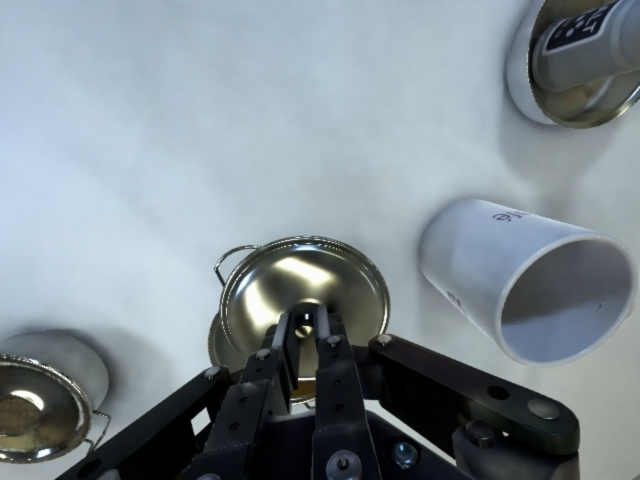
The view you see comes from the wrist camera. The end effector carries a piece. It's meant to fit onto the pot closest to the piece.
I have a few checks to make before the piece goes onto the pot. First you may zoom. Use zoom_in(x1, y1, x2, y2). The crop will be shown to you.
zoom_in(90, 100, 460, 470)
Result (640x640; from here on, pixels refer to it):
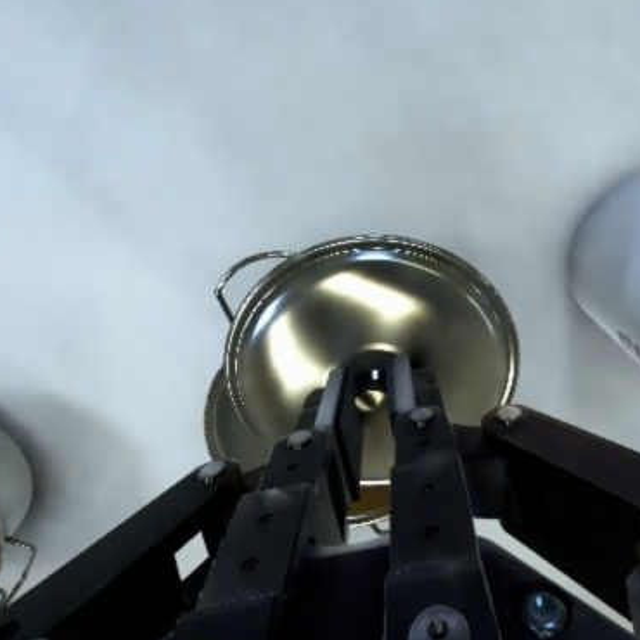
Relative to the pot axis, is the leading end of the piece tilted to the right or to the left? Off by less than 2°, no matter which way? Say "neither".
Right
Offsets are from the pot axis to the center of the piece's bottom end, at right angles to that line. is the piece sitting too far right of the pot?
yes
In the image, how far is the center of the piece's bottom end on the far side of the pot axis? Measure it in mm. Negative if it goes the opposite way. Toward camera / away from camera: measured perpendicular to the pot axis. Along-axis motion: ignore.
-23.6
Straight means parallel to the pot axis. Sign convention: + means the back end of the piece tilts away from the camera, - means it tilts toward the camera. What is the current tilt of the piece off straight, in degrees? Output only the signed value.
+2
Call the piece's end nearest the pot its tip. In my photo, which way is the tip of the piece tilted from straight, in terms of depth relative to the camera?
Toward the camera
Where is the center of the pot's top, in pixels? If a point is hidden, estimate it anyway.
[343, 425]
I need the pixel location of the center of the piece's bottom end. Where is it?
[374, 373]
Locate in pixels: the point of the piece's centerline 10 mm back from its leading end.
[375, 392]
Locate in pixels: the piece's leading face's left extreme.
[225, 381]
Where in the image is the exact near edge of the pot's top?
[334, 302]
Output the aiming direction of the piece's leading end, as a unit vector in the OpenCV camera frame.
[-0.06, -0.34, 0.94]
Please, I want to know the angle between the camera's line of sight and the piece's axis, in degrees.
35
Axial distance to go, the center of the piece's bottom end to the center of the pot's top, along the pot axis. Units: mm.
5.3 mm
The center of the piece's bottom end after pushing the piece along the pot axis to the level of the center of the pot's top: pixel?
[373, 364]
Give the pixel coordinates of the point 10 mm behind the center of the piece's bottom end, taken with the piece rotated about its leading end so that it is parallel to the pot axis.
[376, 391]
